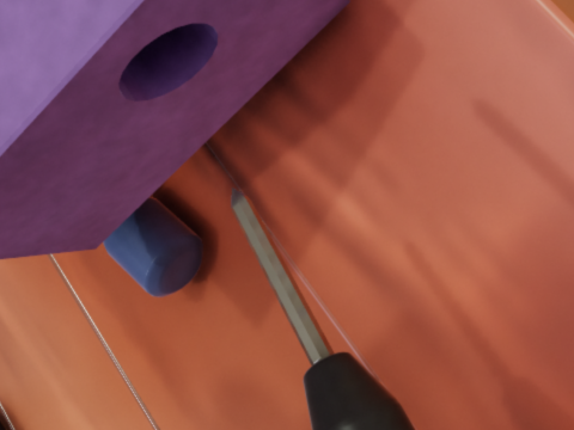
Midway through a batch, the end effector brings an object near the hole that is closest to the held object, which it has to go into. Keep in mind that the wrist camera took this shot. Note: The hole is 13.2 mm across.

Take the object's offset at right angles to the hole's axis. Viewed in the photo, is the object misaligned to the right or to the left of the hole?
Left
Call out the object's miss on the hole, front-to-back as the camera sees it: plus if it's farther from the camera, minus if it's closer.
+2.0 mm
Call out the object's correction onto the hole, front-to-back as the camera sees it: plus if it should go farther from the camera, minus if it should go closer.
-2.0 mm
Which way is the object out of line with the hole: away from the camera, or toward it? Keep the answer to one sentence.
It is out of line away from the camera.
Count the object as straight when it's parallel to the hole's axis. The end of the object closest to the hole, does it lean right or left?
It leans right.
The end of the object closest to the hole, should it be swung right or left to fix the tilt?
It should be swung left.
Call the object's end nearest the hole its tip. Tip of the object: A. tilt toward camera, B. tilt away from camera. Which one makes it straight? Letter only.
A
